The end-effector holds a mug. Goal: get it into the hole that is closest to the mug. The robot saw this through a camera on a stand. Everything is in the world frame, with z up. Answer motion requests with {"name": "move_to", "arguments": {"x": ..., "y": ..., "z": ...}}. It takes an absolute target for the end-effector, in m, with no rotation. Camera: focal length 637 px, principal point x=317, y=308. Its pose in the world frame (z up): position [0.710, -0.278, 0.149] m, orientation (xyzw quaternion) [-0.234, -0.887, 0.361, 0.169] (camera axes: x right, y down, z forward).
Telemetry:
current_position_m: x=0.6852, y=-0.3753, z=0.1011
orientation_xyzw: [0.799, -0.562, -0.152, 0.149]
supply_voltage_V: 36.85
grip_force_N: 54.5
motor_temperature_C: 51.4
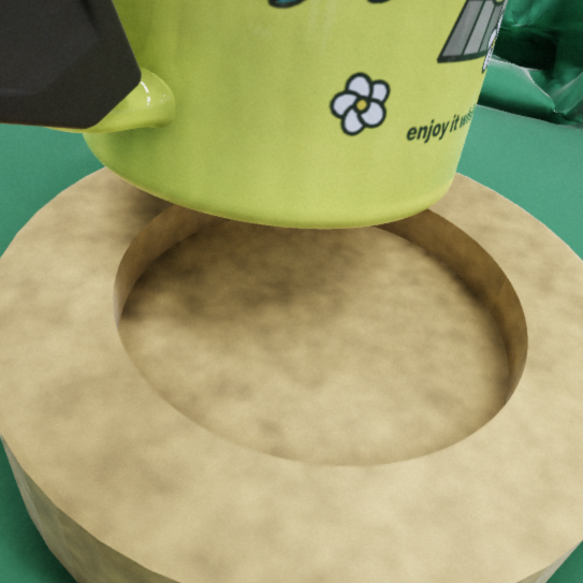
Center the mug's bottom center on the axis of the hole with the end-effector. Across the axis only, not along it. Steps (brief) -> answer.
Now at x=0.6852, y=-0.3753, z=0.1011
Move by x=0.0032, y=0.0318, z=0.0000
x: 0.6852 + 0.0032 = 0.6884
y: -0.3753 + 0.0318 = -0.3435
z: 0.1011 + 0.0000 = 0.1011
=> {"name": "move_to", "arguments": {"x": 0.6884, "y": -0.3435, "z": 0.1011}}
